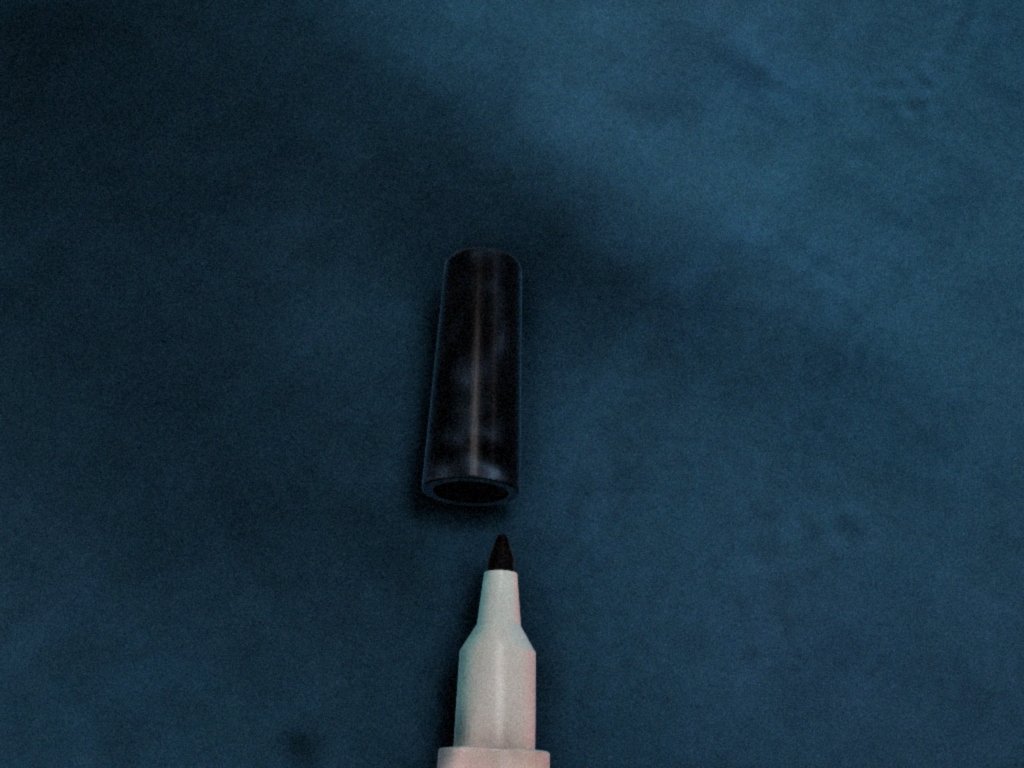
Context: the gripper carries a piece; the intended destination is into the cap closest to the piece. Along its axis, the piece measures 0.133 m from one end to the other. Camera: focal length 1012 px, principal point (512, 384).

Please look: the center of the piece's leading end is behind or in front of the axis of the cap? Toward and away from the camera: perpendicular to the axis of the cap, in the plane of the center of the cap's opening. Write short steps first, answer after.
Leading end at (502, 535), cap at (470, 492)
Gap along the axis ≈ 8.1 mm
Pushed straight in, it lands at (504, 486)
Its miss has a component of 7.1 px toward the viewer
Scale that way ≈ 1.79 px/mm
Offset = 7.1 / 1.79 = 4.0 mm
=> in front

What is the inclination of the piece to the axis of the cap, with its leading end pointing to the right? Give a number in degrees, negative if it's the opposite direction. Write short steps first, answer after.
Leading end at (502, 535)
30 mm back along its center line: (494, 735)
If it were straight, that would be at (493, 735)
The difference has a component of 1.2 px to the right
At about 6.81 px/mm, that's 1.2 / 6.81 = 0.2 mm
Its back end leans asin(0.2 / 30) = 0° that way
=> 0

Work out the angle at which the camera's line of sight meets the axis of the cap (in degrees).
73°

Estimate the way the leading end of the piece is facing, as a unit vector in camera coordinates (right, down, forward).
[0.03, -0.92, 0.39]
